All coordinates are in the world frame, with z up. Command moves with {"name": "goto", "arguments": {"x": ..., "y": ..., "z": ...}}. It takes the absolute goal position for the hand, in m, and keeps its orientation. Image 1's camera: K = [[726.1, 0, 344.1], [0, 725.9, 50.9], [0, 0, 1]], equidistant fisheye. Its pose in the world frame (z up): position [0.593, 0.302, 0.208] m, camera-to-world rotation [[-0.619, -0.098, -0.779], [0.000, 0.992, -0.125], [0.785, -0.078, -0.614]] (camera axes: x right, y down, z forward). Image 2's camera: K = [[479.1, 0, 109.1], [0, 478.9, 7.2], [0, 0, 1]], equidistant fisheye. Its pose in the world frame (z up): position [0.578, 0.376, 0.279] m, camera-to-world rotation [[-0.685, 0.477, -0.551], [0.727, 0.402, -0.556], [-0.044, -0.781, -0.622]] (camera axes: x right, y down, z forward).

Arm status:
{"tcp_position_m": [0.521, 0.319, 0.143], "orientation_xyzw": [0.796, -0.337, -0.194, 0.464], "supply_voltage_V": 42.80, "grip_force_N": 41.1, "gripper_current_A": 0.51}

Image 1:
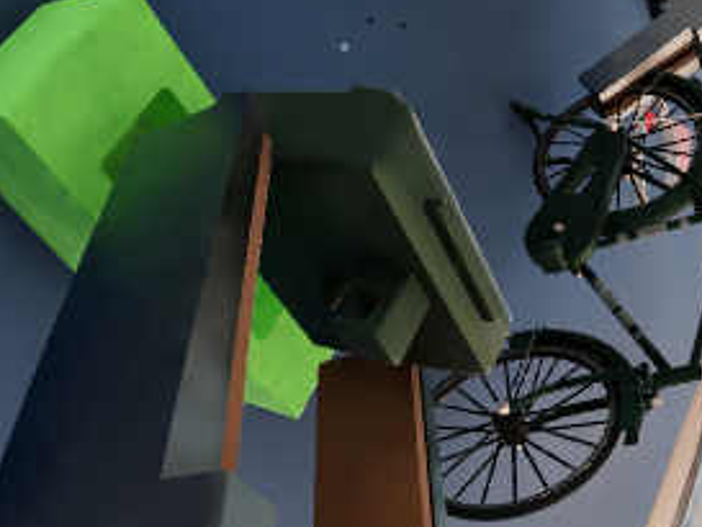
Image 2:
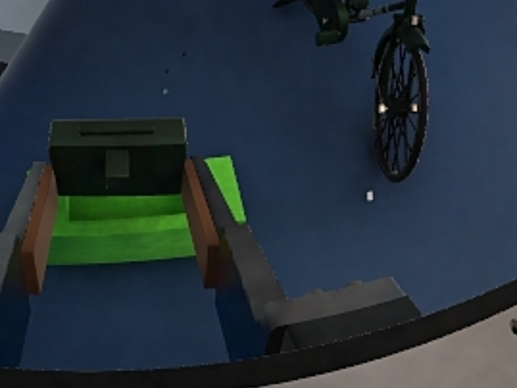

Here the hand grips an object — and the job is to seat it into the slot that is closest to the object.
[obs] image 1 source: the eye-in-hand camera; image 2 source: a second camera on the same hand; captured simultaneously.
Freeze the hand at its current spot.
{"name": "goto", "arguments": {"x": 0.521, "y": 0.319, "z": 0.143}}

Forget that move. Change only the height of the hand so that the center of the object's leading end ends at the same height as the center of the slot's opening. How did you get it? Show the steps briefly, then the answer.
Now at [0.521, 0.319, 0.143]
Move by [0.000, 0.000, -0.016]
x: 0.521 + 0.000 = 0.521
y: 0.319 + 0.000 = 0.319
z: 0.143 - 0.016 = 0.127
So: {"name": "goto", "arguments": {"x": 0.521, "y": 0.319, "z": 0.127}}
